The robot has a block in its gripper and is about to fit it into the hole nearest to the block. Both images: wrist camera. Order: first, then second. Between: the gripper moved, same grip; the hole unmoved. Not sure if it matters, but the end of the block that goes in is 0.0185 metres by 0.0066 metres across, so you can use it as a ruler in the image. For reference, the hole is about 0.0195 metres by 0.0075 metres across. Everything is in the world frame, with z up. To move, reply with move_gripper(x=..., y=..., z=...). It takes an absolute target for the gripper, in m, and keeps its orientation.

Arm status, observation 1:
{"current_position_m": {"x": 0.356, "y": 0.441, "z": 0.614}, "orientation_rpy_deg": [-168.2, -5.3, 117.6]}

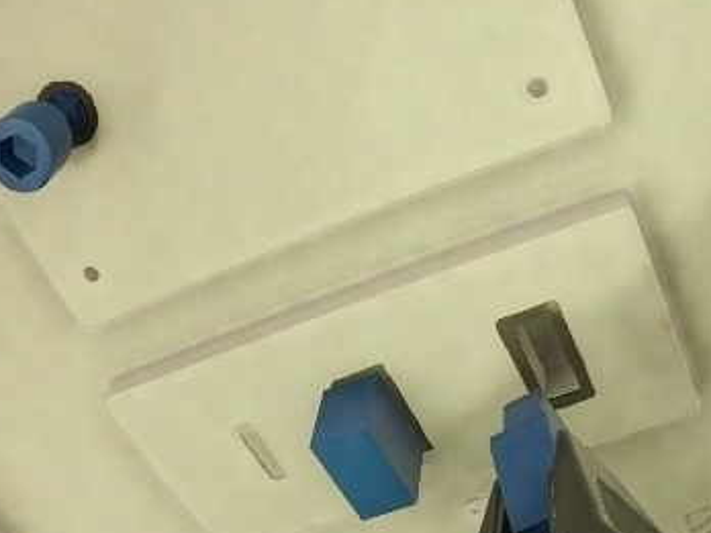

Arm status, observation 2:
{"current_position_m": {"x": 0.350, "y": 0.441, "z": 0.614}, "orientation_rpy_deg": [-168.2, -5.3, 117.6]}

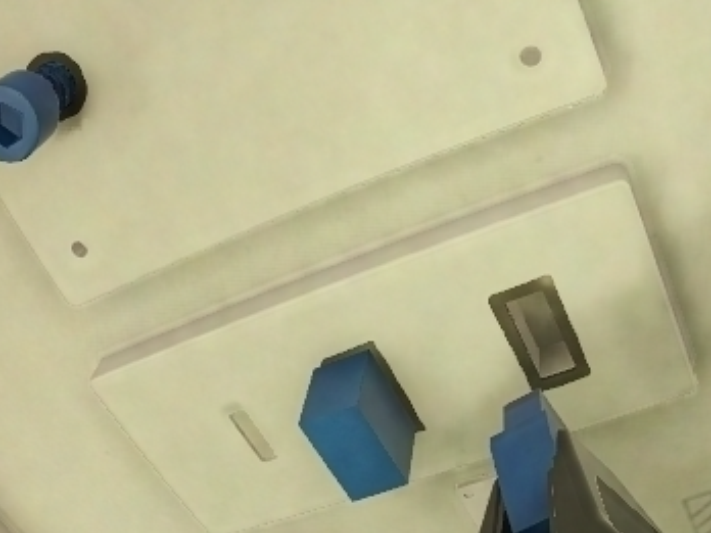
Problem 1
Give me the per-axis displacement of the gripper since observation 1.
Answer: {"x": -0.006, "y": 0.000, "z": 0.000}
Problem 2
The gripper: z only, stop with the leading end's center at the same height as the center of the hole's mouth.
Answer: move_gripper(x=0.350, y=0.441, z=0.585)
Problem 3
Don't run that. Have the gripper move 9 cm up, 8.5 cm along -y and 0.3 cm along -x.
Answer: move_gripper(x=0.347, y=0.356, z=0.704)
